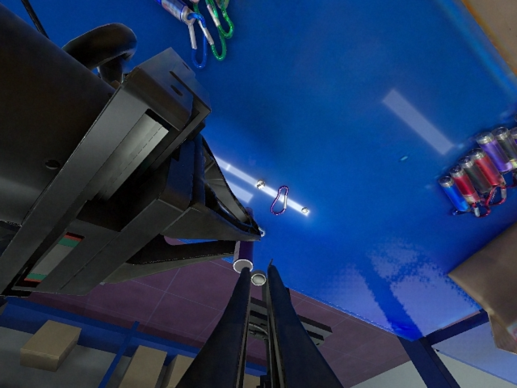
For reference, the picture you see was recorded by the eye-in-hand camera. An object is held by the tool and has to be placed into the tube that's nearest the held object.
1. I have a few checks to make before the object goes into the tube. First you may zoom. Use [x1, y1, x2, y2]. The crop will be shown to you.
[200, 210, 300, 310]
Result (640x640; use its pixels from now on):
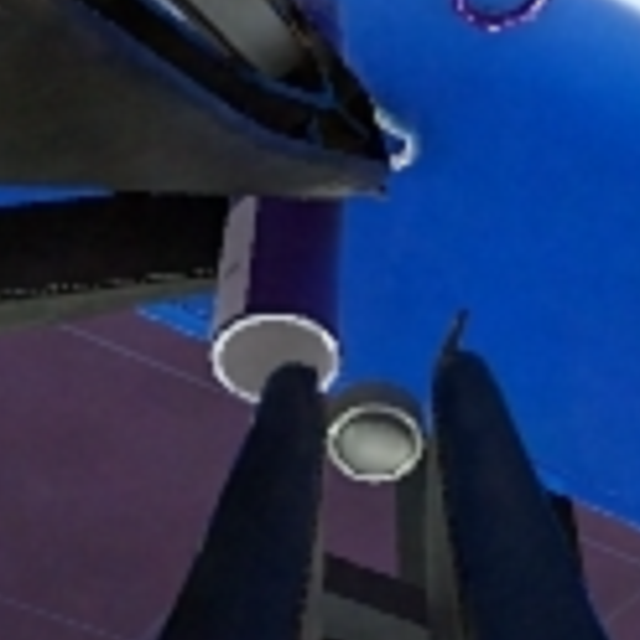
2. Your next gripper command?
Swing the object's rear end 9° away from the camera, pivoting on its leading end. Move the object 9.3 mm left and 2.8 mm away from the camera. Then push it straight in.
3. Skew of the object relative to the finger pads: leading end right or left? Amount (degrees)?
Can't tell exactly from this view: probably between 24° left and 5° right. I'd look again from closer, or from another side.
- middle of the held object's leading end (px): (375, 417)
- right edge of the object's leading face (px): (425, 419)
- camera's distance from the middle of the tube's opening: 11.8 cm
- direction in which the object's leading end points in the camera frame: [0.01, -0.31, 0.95]
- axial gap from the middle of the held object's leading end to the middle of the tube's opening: 8.3 mm
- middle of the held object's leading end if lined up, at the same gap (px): (269, 435)
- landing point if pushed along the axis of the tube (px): (374, 341)
